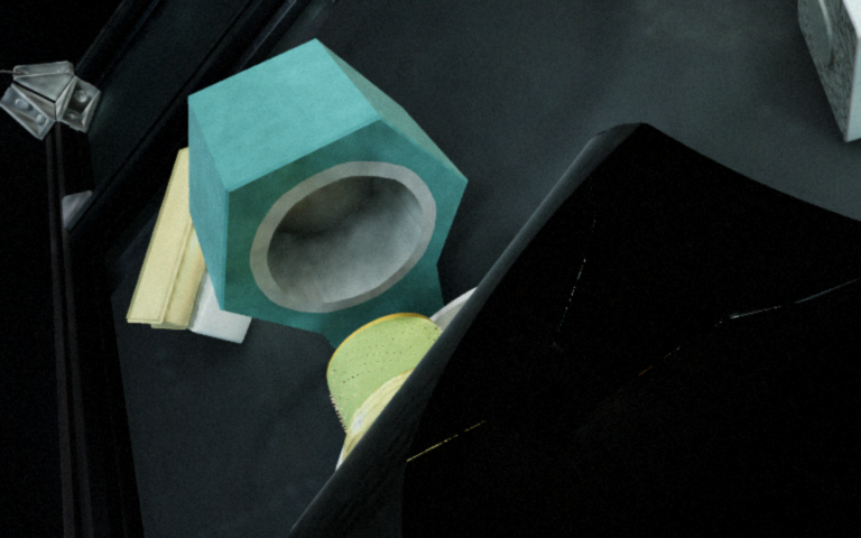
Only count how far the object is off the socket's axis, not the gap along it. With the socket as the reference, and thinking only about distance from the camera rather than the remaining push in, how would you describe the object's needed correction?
Closer to the camera
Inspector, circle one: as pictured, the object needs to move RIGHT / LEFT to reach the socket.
Right
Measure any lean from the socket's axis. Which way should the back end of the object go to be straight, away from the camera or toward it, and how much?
Away from the camera, 4.8 degrees.
